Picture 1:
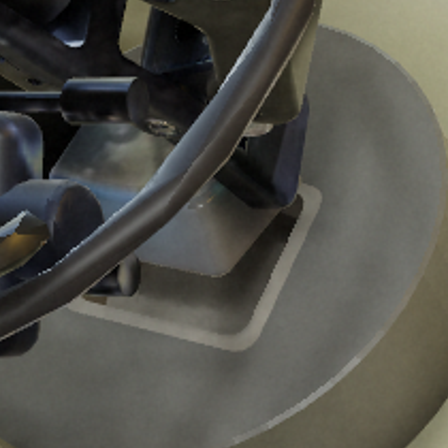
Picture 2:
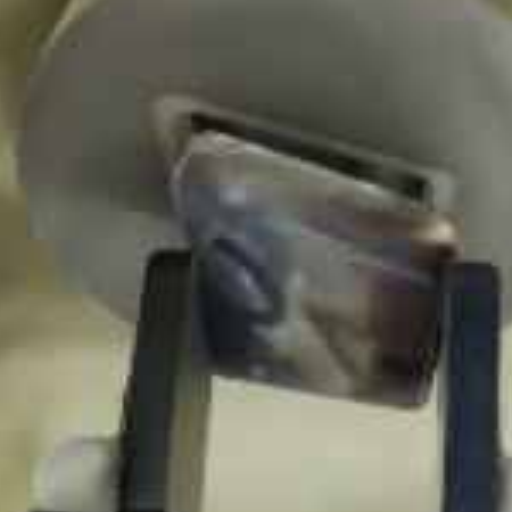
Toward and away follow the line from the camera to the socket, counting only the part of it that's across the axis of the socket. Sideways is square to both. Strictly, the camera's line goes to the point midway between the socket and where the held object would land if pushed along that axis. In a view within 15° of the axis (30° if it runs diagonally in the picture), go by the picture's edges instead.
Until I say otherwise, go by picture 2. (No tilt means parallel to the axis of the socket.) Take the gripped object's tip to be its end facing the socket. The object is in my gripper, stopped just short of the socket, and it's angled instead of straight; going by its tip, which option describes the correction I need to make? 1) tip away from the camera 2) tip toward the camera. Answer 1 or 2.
2
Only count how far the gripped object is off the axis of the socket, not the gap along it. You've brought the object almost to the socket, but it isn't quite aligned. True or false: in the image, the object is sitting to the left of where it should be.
False
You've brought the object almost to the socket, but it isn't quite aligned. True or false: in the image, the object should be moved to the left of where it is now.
True
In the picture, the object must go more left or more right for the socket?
More left
